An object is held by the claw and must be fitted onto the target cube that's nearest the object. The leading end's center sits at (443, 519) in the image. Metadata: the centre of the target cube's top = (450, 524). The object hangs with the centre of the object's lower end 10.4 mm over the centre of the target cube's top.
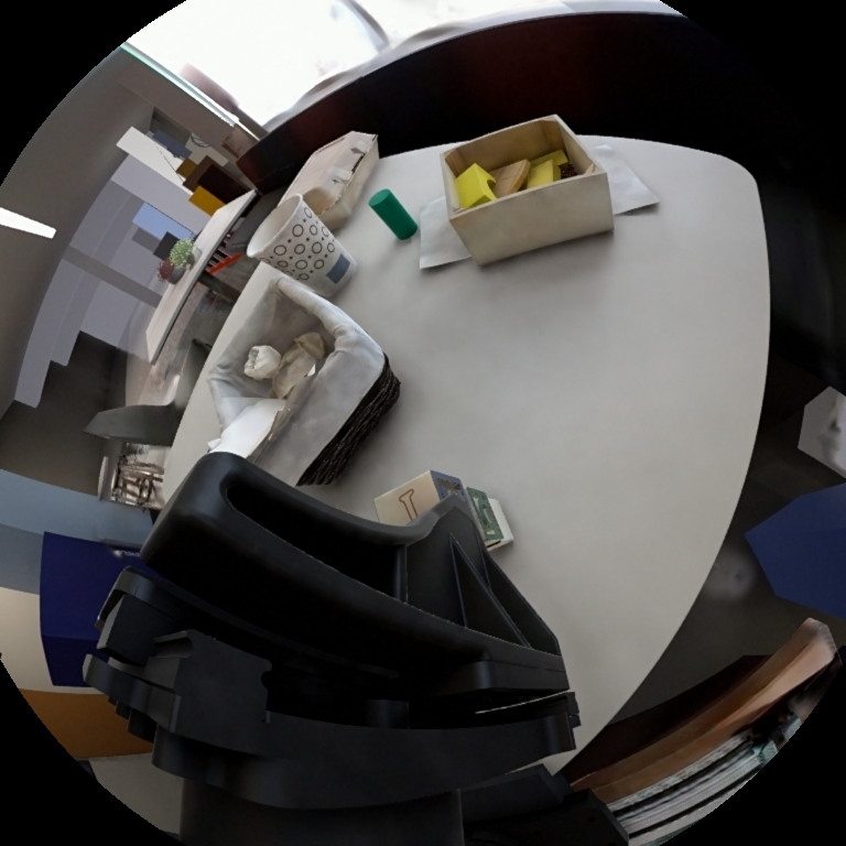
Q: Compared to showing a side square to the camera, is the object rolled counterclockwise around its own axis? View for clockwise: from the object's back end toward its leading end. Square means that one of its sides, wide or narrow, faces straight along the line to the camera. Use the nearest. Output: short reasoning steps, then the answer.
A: Across its leading end, its midline runs from (433, 491) to (453, 548)
Square to the camera, that would run from (444, 489) to (442, 550)
So it's rolled about 24° counterclockwise
=> Yes
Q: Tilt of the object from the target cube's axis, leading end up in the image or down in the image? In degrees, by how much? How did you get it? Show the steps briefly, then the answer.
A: Leading end at (443, 519)
30 mm back along its center line: (408, 518)
If it were straight, that would be at (411, 517)
The difference has a component of 0.9 px down in the image
At about 2.47 px/mm, that's 0.9 / 2.47 = 0.4 mm
Its back end leans asin(0.4 / 30) = 1° that way, so its leading end points up in the image
=> Up, 1°
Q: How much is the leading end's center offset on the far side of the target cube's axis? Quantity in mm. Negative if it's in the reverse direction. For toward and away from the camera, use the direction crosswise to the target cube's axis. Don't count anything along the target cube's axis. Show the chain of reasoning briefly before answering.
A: Leading end at (443, 519), target cube at (450, 524)
Gap along the axis ≈ 10.4 mm
Pushed straight on, it lands at (452, 520)
Its miss has a component of 1.4 px towards the camera
Scale that way ≈ 1.8 px/mm
Offset = 1.4 / 1.8 = 0.8 mm
=> -0.8
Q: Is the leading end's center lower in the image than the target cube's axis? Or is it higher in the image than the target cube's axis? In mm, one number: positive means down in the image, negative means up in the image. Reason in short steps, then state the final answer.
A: Leading end at (443, 519), target cube at (450, 524)
Gap along the axis ≈ 10.4 mm
Pushed straight on, it lands at (452, 520)
Its miss has a component of 4.4 px up in the image
Scale that way ≈ 1.95 px/mm
Offset = 4.4 / 1.95 = 2.3 mm
=> -2.3
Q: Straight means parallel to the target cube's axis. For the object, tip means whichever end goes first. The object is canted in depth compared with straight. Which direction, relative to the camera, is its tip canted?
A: Toward the camera
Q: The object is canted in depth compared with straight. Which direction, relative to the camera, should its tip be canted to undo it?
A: Away from the camera
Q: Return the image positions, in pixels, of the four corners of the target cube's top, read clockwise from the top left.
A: (417, 509), (466, 485), (488, 540), (435, 562)
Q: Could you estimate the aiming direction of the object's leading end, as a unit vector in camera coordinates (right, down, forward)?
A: [0.52, 0.26, 0.81]
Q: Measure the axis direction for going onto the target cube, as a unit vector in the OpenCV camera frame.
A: [0.49, 0.28, 0.83]
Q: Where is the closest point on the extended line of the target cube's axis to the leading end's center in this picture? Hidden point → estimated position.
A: (441, 524)
